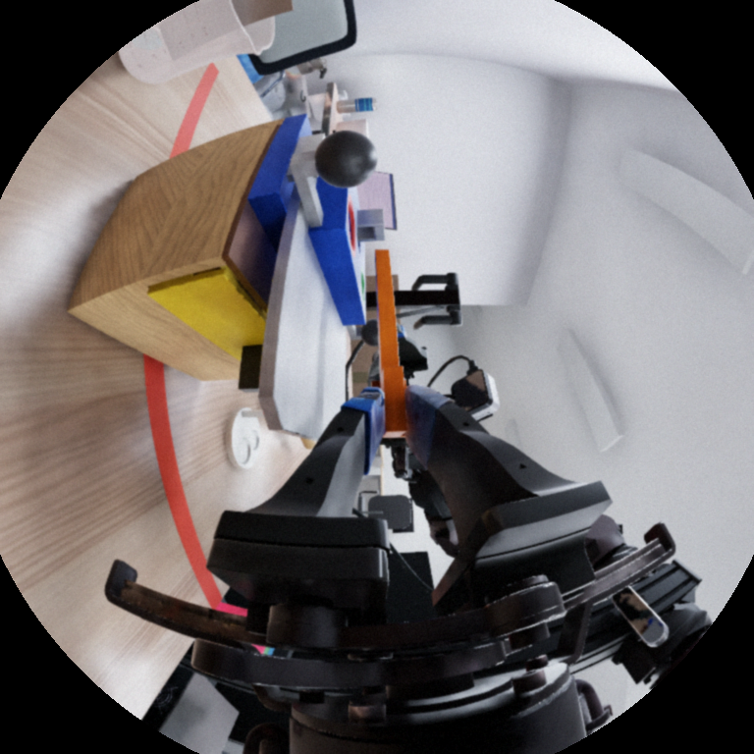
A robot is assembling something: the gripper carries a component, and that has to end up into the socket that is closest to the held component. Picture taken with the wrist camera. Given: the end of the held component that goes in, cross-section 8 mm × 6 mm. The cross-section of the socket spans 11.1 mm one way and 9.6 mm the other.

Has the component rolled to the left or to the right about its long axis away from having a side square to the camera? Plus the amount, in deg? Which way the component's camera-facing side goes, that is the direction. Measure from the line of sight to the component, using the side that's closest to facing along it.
6° right
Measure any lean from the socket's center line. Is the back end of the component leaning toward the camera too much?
Yes
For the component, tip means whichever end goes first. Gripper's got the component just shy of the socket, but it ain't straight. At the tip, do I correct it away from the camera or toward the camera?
Toward
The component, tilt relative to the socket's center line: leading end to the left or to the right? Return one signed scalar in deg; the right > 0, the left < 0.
0
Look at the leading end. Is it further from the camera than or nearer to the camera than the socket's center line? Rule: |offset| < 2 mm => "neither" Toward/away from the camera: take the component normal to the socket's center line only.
neither
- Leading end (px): (381, 251)
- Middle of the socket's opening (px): (364, 233)
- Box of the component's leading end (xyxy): [374, 248, 389, 254]
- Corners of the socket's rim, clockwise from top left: (354, 228), (373, 227), (374, 237), (356, 239)
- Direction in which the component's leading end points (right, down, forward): [-0.03, -0.95, 0.31]
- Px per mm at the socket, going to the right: 1.6
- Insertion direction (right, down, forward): [-0.03, -0.96, 0.27]
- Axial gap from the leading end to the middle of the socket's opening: 16.4 mm
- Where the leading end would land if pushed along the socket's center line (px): (380, 232)
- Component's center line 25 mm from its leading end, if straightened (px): (383, 286)
